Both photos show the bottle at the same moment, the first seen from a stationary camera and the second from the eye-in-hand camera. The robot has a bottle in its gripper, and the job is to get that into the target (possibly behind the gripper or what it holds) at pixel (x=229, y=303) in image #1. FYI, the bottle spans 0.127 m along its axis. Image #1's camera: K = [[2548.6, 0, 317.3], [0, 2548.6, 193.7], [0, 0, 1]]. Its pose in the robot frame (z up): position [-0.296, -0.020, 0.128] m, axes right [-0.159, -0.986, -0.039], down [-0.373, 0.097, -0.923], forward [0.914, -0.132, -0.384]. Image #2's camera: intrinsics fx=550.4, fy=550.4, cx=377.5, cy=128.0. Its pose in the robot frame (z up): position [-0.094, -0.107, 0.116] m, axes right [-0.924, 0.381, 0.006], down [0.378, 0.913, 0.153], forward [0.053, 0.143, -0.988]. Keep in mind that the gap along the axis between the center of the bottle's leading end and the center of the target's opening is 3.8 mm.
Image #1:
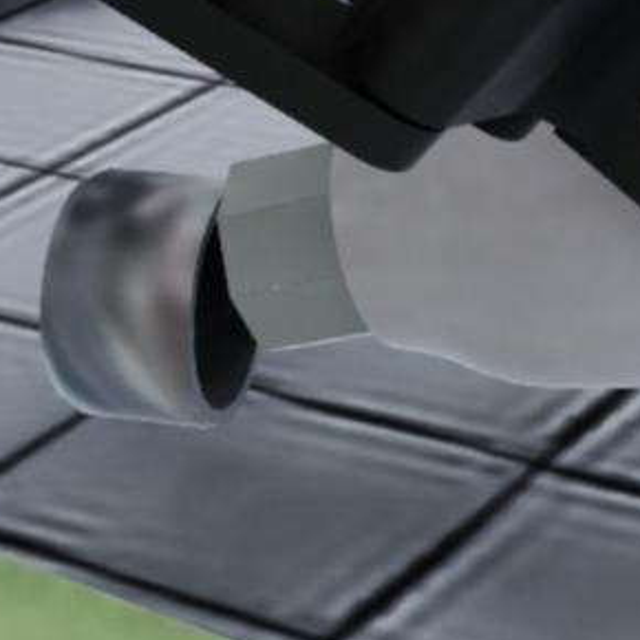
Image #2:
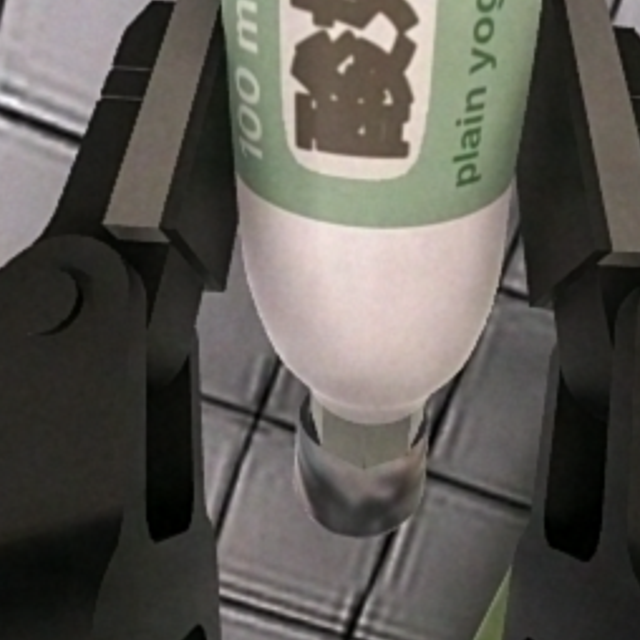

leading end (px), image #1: (261, 257)
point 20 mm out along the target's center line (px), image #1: (422, 323)
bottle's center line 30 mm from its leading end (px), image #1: (547, 200)
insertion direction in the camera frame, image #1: [-0.96, -0.08, 0.27]
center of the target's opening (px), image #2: (364, 413)
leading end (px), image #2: (366, 415)
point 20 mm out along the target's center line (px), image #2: (369, 315)
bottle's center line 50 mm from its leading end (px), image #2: (378, 172)
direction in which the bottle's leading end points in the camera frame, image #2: [-0.04, 0.91, 0.42]
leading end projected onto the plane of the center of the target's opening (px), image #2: (365, 434)
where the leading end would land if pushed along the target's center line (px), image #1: (225, 254)

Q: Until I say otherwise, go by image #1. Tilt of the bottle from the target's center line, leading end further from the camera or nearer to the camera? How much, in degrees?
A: further, 6.6°

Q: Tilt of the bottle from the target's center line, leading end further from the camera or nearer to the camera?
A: further

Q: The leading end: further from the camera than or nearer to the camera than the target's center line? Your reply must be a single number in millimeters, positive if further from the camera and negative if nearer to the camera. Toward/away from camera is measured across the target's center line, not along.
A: -3

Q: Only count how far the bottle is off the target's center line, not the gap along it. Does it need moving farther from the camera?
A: Yes.

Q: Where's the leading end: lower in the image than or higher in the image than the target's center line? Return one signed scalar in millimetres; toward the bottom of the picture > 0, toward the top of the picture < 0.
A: -5

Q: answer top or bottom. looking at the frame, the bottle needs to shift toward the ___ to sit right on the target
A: bottom

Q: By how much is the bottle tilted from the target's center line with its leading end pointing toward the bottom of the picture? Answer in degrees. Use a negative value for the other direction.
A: 15.4

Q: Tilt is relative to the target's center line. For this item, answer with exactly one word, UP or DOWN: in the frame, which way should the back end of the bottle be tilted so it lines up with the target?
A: DOWN

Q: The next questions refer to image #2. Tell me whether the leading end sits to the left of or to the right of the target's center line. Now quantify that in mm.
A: right, 1 mm

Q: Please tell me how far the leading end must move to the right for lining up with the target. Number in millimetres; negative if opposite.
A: -1
